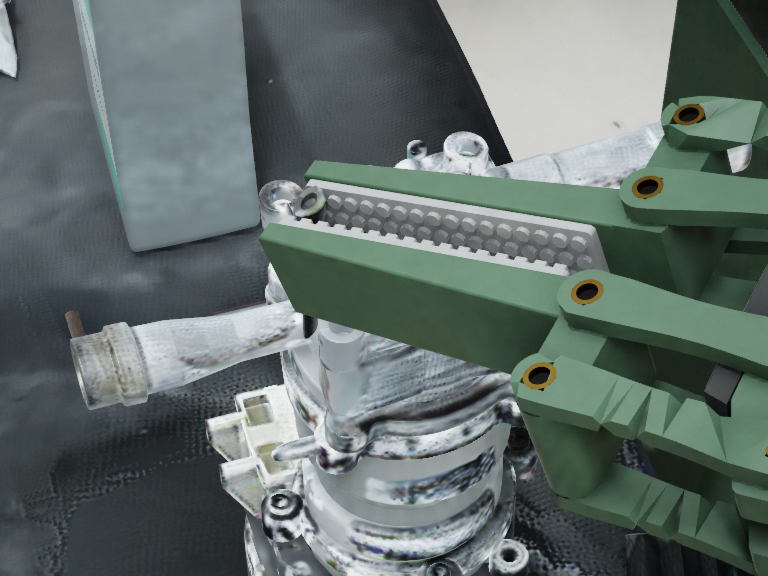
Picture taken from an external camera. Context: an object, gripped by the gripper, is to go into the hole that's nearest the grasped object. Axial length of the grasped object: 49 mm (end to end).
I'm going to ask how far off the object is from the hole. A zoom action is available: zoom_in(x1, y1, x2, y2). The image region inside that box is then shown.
zoom_in(240, 280, 380, 420)
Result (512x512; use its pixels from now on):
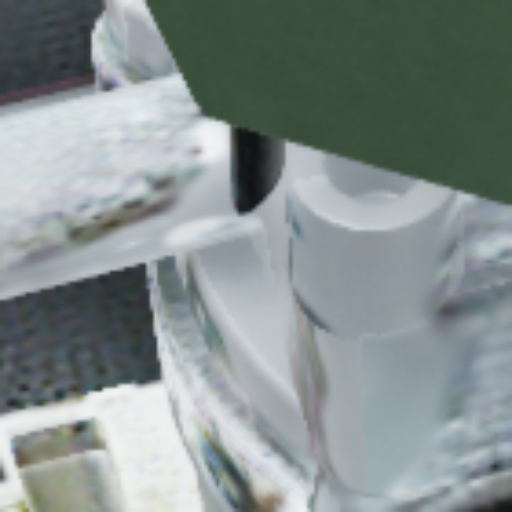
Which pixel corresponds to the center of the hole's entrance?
(374,160)
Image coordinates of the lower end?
(259,185)
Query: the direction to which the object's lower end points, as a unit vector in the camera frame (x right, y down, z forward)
[-0.03, 0.56, 0.82]
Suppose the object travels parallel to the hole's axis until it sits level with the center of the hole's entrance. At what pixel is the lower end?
(264,271)
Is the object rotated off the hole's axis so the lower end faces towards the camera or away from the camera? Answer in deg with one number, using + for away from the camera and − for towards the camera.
7
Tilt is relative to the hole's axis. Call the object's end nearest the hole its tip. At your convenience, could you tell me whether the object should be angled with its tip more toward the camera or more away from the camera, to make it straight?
Toward
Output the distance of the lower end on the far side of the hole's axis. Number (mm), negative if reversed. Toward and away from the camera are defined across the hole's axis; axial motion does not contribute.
-8.8
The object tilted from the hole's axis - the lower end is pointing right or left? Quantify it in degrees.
left, 2°
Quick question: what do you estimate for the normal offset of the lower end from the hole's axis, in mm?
11.5 mm
